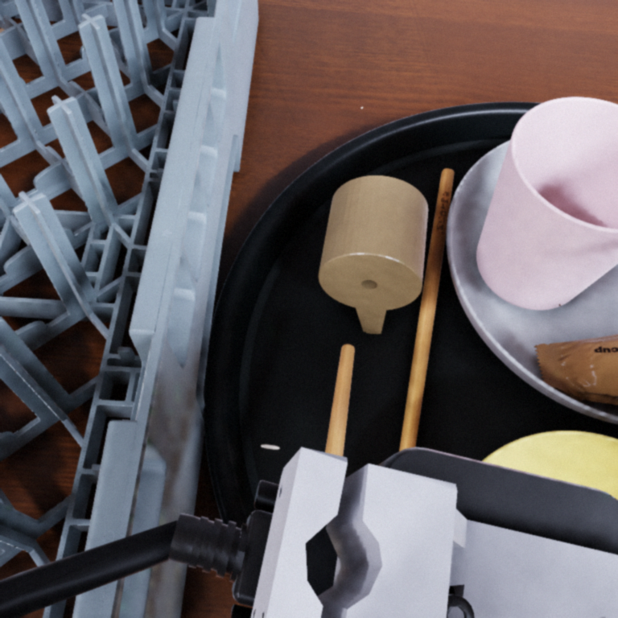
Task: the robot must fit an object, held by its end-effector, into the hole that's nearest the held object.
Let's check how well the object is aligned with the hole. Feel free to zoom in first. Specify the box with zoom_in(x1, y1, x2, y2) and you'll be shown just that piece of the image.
zoom_in(240, 220, 440, 420)
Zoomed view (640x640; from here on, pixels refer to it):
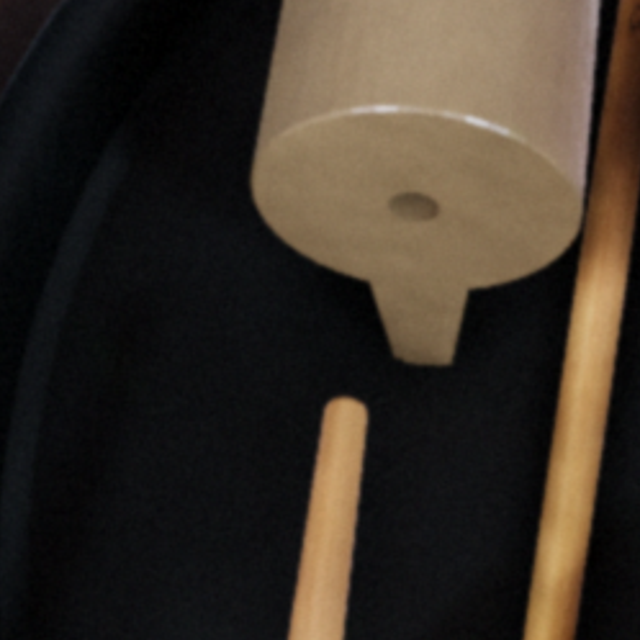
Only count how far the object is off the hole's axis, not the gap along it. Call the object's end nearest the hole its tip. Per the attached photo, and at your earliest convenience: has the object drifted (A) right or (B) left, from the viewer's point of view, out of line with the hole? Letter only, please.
B
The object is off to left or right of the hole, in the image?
Left
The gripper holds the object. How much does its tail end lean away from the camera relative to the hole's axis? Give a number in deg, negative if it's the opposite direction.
-7
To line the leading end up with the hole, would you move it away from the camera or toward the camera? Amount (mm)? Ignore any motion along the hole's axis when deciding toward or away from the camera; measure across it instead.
Away, 2.3 mm
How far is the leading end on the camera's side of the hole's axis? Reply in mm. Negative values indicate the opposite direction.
2.3
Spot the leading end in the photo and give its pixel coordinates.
(346, 405)
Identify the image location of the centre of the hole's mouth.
(413, 207)
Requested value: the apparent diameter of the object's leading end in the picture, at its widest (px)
43 px
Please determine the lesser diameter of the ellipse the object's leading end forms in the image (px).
24 px
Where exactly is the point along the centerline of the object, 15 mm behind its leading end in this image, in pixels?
(333, 504)
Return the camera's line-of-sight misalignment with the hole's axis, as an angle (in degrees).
58°
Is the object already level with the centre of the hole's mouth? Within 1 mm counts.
No
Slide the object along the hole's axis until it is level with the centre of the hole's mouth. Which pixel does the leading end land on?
(377, 193)
